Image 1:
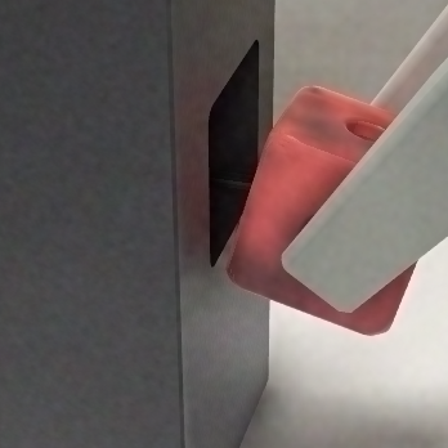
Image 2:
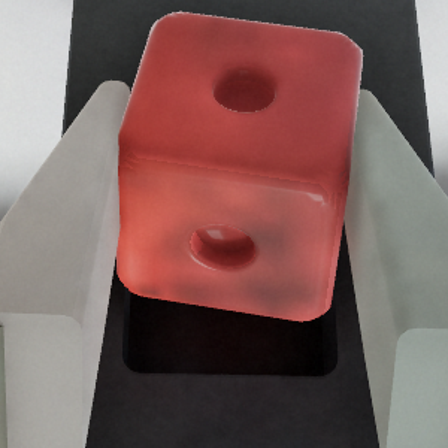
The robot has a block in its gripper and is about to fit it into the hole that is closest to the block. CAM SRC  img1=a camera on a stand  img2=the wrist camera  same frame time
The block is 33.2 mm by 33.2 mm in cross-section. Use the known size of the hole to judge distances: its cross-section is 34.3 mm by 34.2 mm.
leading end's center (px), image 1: (261, 178)
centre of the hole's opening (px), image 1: (235, 152)
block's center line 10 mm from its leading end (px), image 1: (309, 196)
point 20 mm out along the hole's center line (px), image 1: (336, 166)
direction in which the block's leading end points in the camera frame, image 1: [-0.93, -0.35, 0.09]
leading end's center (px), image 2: (235, 232)
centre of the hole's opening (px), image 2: (229, 272)
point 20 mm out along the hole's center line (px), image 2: (235, 219)
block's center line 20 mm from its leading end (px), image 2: (240, 149)
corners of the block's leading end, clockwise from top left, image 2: (158, 147), (343, 174), (324, 331), (116, 298)
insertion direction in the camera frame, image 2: [-0.02, 0.57, 0.82]
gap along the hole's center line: 5.5 mm
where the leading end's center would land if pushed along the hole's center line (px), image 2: (234, 246)
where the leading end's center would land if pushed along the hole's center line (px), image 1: (234, 174)
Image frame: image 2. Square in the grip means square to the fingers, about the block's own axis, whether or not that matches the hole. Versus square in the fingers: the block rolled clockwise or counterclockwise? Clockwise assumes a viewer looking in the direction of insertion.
clockwise
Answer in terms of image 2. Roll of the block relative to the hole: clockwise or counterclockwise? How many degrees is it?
10 degrees clockwise
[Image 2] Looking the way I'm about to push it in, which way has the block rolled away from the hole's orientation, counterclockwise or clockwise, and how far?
Clockwise, 10°.
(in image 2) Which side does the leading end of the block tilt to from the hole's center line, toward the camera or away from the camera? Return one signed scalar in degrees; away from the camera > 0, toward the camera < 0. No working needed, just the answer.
-14
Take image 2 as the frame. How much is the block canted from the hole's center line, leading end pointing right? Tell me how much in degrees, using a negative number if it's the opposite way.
1
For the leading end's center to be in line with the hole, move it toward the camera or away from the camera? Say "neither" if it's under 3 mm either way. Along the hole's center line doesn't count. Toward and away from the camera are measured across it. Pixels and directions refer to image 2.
toward
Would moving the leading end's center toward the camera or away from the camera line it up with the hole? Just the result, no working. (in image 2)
toward
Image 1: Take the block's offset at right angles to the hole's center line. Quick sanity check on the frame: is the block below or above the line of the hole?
Below
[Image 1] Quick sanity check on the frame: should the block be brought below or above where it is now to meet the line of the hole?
Above
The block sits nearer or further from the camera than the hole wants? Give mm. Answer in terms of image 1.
Further, 1.6 mm.
